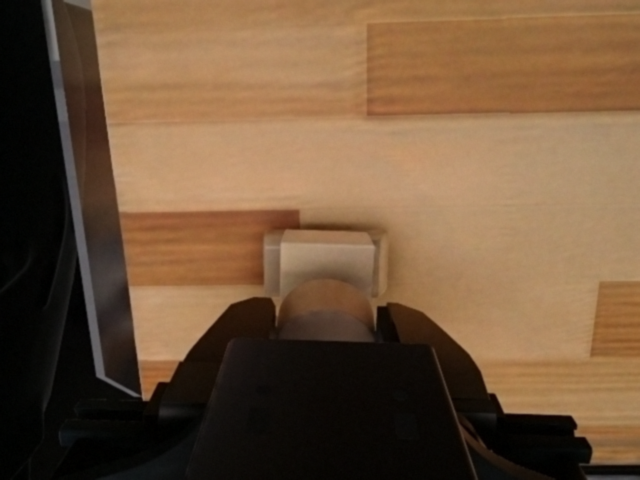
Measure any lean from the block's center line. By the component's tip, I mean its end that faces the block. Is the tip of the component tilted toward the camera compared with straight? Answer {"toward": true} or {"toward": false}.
{"toward": true}
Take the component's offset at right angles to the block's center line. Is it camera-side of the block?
No.
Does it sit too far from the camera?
Yes.
